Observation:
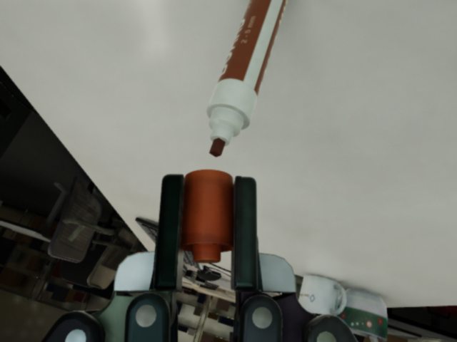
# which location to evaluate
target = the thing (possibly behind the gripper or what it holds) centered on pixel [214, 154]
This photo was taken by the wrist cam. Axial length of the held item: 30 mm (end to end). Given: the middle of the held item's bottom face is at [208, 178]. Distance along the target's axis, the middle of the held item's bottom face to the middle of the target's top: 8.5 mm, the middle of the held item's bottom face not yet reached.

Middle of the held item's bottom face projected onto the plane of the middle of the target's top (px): [215, 159]
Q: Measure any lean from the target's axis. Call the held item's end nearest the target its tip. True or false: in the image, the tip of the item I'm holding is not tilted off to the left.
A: False
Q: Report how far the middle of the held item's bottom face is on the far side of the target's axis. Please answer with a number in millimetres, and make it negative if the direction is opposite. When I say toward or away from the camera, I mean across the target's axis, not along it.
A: 3.6
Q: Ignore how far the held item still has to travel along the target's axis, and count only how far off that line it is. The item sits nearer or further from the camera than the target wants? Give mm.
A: Further, 3.6 mm.
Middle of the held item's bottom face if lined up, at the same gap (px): [208, 174]
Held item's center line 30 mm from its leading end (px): [206, 261]
